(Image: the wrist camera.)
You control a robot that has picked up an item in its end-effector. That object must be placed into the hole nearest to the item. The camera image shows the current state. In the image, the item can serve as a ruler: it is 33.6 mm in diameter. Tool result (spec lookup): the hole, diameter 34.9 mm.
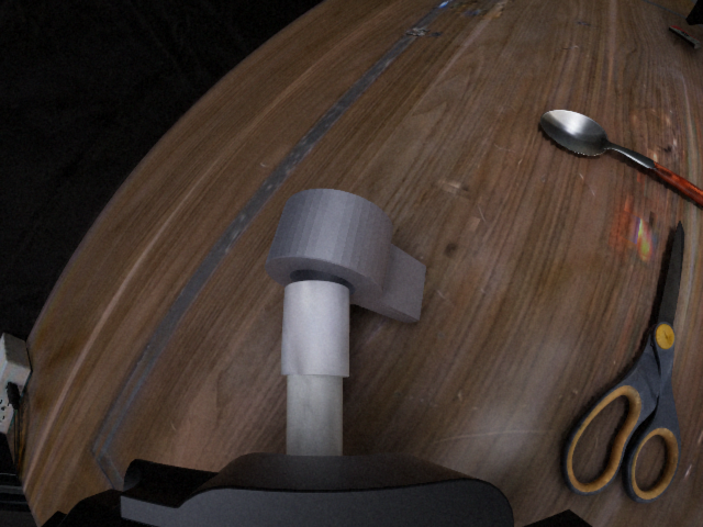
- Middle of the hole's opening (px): (322, 283)
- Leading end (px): (317, 290)
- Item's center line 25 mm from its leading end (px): (315, 338)
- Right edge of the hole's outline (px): (355, 292)
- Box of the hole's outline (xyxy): [289, 269, 355, 296]
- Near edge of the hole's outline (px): (325, 272)
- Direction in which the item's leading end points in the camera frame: [0.00, -0.93, 0.37]
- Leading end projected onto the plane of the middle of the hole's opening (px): (318, 284)
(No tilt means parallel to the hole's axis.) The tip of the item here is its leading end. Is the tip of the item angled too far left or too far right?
Too far left
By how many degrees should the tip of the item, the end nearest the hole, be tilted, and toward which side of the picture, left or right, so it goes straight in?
12° to the right
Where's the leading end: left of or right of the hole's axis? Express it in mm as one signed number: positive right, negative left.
-1.9
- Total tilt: 12 degrees
